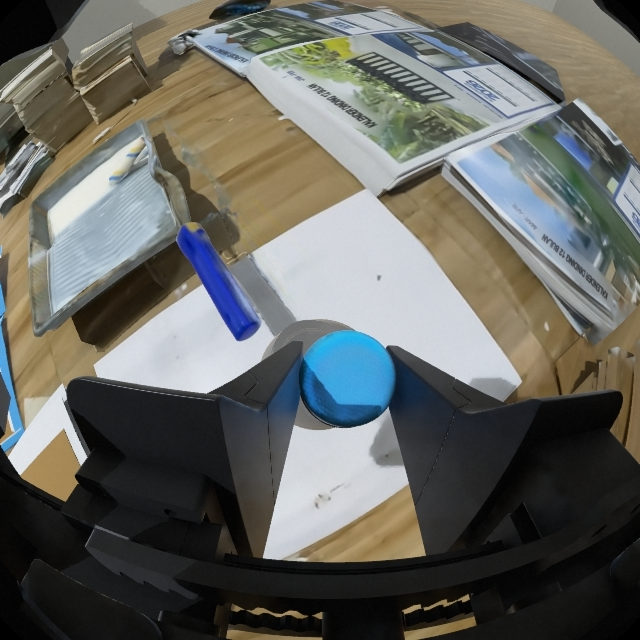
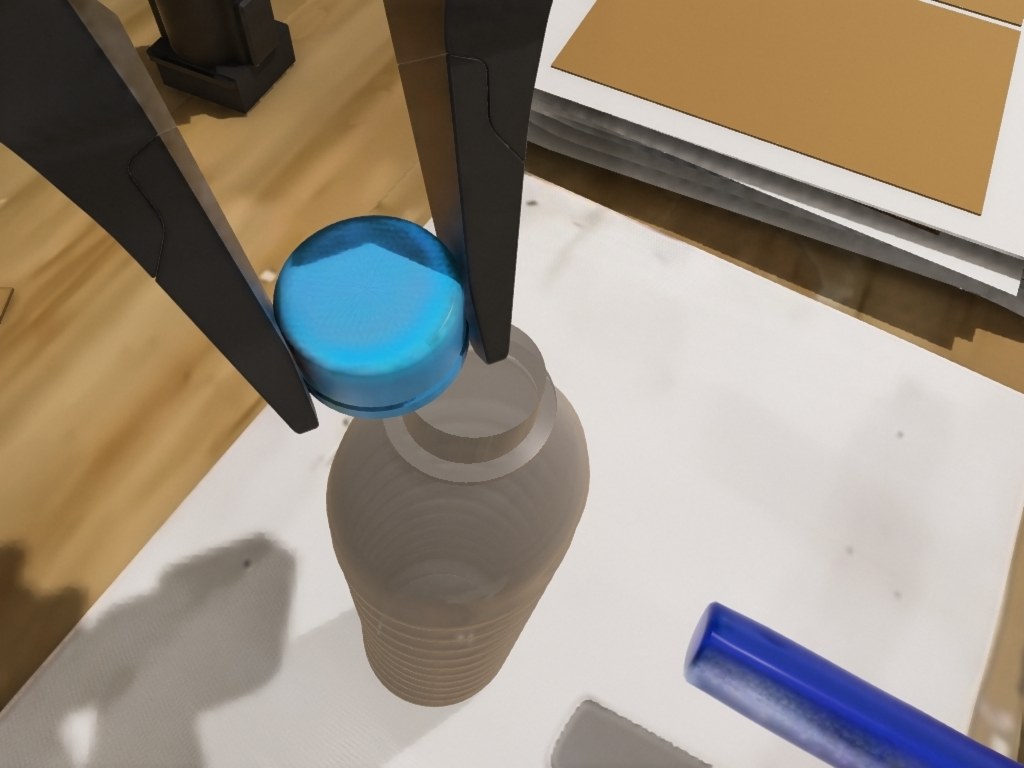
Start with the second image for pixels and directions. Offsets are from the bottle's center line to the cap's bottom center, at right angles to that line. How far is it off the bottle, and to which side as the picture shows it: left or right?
16 mm to the left
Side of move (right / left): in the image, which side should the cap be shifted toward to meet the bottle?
Right
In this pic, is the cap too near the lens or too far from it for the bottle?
Too far
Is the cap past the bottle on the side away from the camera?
Yes
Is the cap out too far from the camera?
Yes
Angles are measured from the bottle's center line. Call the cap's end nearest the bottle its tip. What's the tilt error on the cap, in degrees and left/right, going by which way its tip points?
3° right
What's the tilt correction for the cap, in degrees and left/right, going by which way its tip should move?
3° left
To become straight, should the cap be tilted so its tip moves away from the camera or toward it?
It should be tilted so its tip moves toward the camera.
